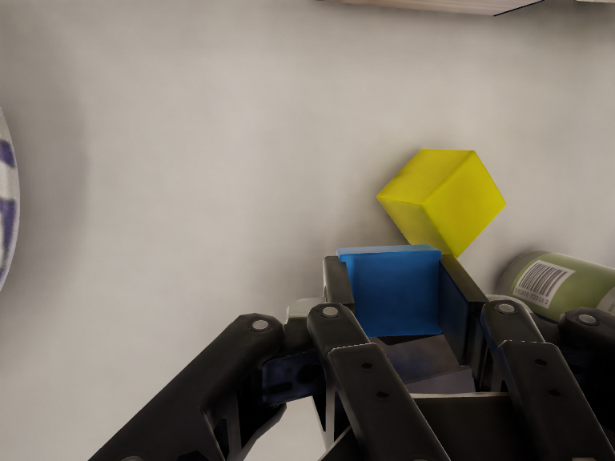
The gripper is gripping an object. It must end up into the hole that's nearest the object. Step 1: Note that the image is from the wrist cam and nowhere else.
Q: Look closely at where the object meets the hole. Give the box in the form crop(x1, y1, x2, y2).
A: crop(220, 121, 560, 461)
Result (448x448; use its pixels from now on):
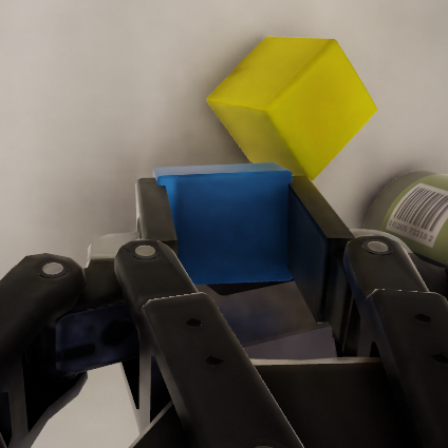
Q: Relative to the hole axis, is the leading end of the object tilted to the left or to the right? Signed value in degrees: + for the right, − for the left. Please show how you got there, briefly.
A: Leading end at (221,274)
20 mm back along its center line: (219,203)
If it were straight, that would be at (220,204)
The difference has a component of 0.6 px to the left
At about 3.77 px/mm, that's 0.6 / 3.77 = 0.2 mm
Its tail end leans asin(0.2 / 20) = 1° that way, so its leading end points to the right
Final answer: 1
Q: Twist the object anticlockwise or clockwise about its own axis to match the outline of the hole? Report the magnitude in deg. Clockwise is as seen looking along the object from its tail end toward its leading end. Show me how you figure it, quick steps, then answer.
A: Across its leading end, its midline runs from (157,277) to (285,272)
Matched to the hole, that would run from (163,284) to (276,265)
So it's rolled about 19° clockwise
Final answer: Anticlockwise, 19°
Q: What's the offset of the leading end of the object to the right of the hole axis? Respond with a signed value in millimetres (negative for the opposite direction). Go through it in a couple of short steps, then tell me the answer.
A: Leading end at (221,274), hole at (260,272)
Gap along the axis ≈ 9.4 mm
Pushed straight in, it lands at (222,306)
Its miss has a component of 38.4 px to the left
Scale that way ≈ 3.47 px/mm
Offset = 38.4 / 3.47 = 11.1 mm
Final answer: -11.1
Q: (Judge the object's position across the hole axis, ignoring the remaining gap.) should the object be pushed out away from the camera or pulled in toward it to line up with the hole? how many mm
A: pushed out away from the camera, 24.8 mm
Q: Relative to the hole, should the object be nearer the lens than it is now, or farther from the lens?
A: Farther
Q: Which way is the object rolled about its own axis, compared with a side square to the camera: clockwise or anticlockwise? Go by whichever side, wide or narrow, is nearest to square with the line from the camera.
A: Anticlockwise
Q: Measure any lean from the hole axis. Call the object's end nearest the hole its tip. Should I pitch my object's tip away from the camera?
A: Yes.
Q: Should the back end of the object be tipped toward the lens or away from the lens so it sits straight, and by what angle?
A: Toward the lens, 4°
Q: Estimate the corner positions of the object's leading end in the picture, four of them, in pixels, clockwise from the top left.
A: (155,268), (277,263), (293,281), (160,287)
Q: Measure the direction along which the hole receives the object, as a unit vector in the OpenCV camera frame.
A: [0.05, 0.98, 0.19]
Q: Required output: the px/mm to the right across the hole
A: 3.3
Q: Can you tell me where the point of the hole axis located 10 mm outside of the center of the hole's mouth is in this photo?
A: (260,242)
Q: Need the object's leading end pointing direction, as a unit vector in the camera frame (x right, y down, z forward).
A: [0.04, 0.99, 0.12]
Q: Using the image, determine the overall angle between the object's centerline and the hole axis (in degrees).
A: 4°
